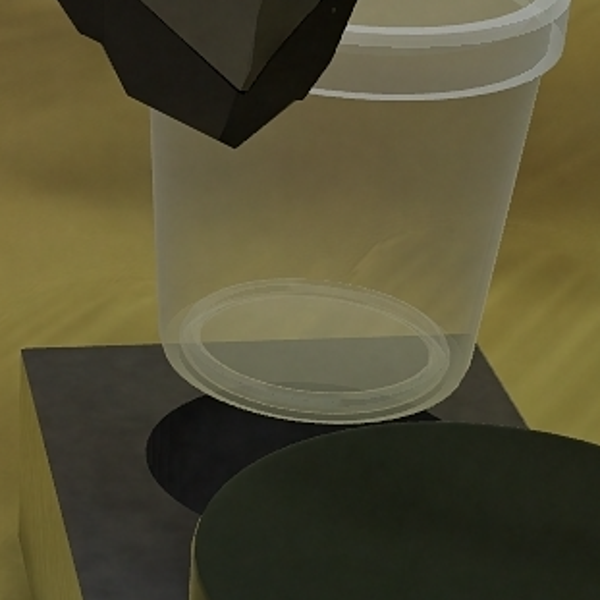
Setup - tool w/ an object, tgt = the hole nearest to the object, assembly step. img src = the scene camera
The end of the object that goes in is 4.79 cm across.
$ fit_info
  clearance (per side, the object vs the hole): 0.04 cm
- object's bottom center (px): [313, 355]
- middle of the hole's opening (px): [312, 457]
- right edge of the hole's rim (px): [479, 470]
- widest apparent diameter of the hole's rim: 333 px
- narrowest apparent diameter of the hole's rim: 158 px
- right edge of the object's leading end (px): [466, 369]
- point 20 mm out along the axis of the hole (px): [322, 334]
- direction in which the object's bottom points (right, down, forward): [-0.09, 0.87, 0.49]
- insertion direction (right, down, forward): [-0.07, 0.88, 0.48]
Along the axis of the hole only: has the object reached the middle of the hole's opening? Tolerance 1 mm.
no
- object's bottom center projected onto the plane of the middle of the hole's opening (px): [305, 463]
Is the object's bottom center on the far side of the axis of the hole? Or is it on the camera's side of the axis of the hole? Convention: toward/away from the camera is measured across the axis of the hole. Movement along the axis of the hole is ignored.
camera's side
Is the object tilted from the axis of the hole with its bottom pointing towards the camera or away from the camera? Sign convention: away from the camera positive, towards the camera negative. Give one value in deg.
+1
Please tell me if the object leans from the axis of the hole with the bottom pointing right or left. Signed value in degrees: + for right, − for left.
-1
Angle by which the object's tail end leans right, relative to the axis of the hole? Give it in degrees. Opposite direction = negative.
+1
